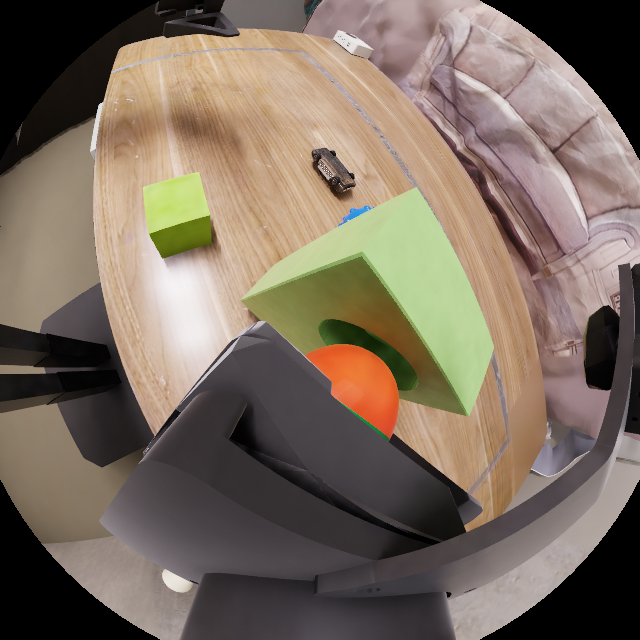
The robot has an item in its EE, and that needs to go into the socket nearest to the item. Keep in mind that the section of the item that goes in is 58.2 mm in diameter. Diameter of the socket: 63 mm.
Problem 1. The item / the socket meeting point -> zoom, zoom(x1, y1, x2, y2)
zoom(300, 250, 530, 480)
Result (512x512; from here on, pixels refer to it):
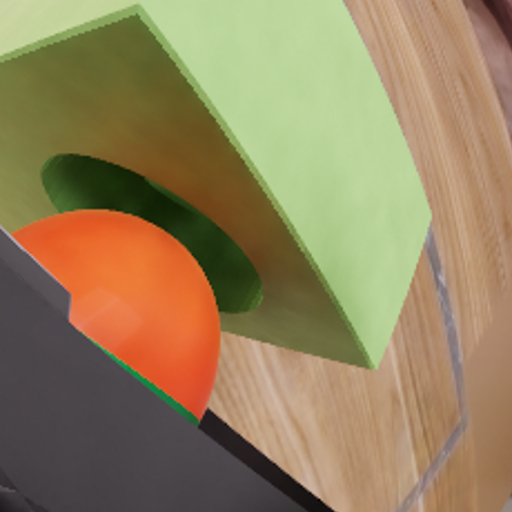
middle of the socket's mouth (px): (146, 241)
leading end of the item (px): (163, 237)
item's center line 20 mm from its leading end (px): (111, 309)
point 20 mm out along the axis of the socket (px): (101, 308)
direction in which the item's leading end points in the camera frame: [0.61, -0.74, 0.27]
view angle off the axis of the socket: 70 degrees
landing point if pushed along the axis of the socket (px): (165, 233)
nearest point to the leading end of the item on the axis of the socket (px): (144, 245)
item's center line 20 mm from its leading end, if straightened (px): (114, 311)
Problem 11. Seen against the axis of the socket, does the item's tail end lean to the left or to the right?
left
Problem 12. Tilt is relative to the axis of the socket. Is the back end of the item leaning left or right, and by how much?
Left, 2°
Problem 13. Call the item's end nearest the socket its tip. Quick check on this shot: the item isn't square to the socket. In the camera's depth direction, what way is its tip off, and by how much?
Toward the camera, 4°
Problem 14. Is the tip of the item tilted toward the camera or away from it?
toward
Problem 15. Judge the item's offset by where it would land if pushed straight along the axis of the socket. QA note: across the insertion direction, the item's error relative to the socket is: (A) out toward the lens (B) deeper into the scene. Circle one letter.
A
